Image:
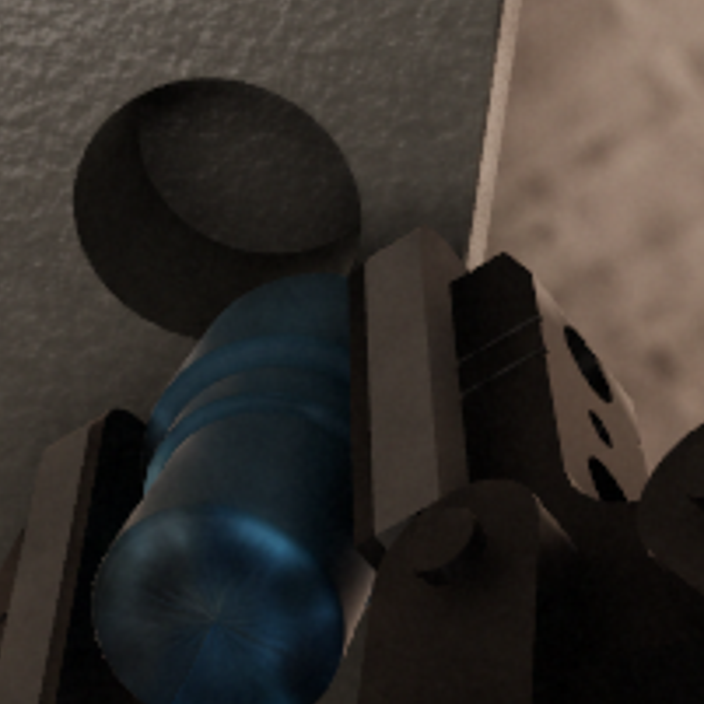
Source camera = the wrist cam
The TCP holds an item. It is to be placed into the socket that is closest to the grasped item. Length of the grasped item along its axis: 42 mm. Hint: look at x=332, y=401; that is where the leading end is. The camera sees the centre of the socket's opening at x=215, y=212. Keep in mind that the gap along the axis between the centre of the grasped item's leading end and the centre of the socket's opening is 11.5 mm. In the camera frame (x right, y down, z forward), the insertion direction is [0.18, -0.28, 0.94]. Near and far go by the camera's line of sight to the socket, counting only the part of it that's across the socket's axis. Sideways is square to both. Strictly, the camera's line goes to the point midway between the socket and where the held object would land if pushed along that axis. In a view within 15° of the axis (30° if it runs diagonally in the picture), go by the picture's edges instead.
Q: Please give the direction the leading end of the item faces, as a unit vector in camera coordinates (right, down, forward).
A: [0.19, -0.26, 0.95]
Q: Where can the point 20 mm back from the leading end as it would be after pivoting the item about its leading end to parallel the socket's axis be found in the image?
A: x=292, y=502
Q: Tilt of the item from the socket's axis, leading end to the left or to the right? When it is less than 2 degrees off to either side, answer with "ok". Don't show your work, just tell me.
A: ok
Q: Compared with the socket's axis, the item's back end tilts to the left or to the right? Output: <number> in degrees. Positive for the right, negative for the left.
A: -1.3
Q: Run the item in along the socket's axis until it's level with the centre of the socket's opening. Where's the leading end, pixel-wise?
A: x=352, y=352
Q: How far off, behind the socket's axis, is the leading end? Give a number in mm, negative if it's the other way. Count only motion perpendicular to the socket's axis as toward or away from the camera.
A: 6
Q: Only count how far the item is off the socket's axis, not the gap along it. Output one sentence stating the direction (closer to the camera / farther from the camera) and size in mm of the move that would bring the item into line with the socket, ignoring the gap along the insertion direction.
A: Move it 6 mm closer to the camera.
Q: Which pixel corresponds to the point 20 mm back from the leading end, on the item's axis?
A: x=289, y=496
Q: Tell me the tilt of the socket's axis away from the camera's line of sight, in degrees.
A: 21.5
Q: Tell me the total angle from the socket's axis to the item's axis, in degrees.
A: 1.6
